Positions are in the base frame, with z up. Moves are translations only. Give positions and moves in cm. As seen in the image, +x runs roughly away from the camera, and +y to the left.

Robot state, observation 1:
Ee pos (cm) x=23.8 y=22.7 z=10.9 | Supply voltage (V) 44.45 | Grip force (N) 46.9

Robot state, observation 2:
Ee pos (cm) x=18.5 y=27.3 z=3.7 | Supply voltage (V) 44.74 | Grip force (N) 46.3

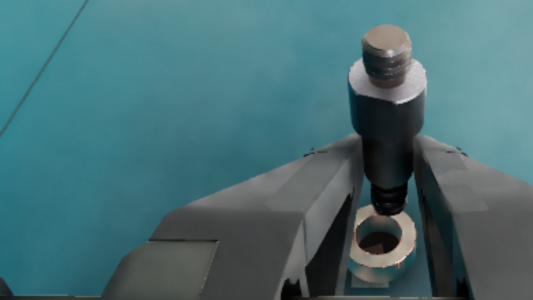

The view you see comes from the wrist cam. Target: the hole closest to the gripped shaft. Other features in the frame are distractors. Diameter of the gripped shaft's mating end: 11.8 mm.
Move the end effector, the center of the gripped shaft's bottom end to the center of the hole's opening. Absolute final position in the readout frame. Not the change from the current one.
x=17.7 y=27.6 z=3.1
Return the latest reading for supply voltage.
44.74 V
